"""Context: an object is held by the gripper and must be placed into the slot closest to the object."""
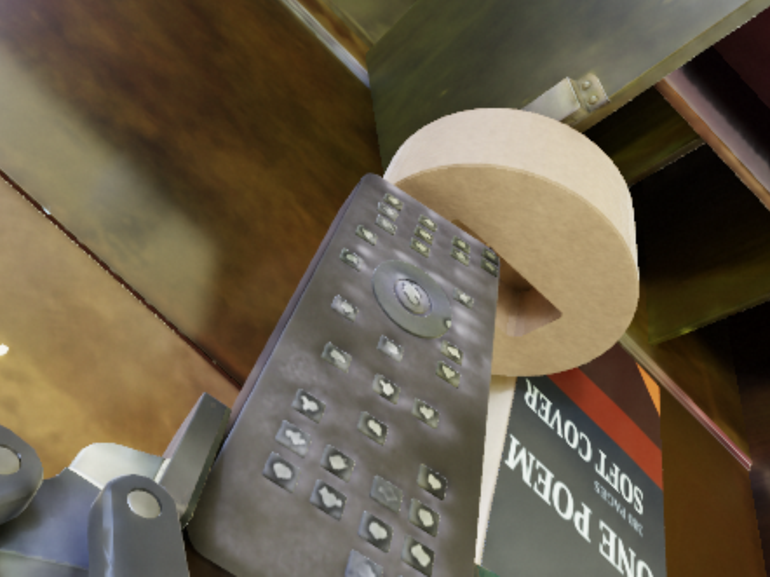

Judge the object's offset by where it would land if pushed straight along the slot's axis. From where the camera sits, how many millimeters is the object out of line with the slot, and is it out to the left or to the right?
30 mm, to the left
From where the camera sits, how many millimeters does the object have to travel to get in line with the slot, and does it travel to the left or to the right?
30 mm, to the right
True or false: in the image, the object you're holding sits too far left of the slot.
True
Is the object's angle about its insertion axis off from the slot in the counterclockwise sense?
Yes.
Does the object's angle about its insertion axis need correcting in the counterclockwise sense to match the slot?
No.
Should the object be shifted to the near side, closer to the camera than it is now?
No
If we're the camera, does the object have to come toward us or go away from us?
away from us
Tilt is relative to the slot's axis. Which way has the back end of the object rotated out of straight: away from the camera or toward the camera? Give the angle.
Toward the camera, 7°
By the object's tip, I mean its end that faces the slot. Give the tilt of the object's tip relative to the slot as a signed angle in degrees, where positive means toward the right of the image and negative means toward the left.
-3°
